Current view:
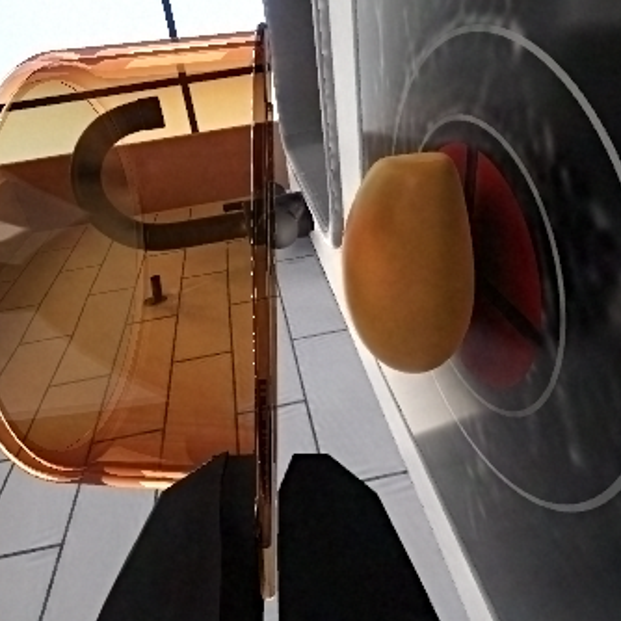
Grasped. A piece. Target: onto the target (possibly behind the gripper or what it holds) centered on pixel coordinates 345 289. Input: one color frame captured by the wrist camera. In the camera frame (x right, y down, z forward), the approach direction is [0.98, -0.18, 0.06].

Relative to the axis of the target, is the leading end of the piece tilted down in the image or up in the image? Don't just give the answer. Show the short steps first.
Leading end at (274, 260)
30 mm back along its center line: (123, 263)
If it were straight, that would be at (123, 287)
The difference has a component of 24.5 px up in the image
At about 5.04 px/mm, that's 24.5 / 5.04 = 4.9 mm
Its tail end leans asin(4.9 / 30) = 9° that way, so its leading end points down in the image
Answer: down
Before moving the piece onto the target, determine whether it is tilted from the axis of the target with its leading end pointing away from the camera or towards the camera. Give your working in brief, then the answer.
If it were straight, the piece would be seen about 88° from end-on
It's seen about 91° from end-on
Its tail end leans 91 - 88 = 3° away from the camera, so its leading end points towards the camera
Answer: towards
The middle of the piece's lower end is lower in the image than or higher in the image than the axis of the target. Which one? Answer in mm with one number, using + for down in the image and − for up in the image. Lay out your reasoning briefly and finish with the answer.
Leading end at (274, 260), target at (345, 289)
Gap along the axis ≈ 13.5 mm
Pushed straight on, it lands at (339, 248)
Its miss has a component of 41.3 px up in the image
Scale that way ≈ 4.91 px/mm
Offset = 41.3 / 4.91 = 8.4 mm
Answer: -8.4
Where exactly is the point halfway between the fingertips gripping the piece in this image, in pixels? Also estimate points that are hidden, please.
(271, 515)
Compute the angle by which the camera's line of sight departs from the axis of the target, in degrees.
80°
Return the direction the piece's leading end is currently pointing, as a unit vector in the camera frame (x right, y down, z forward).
[1.00, -0.02, 0.01]
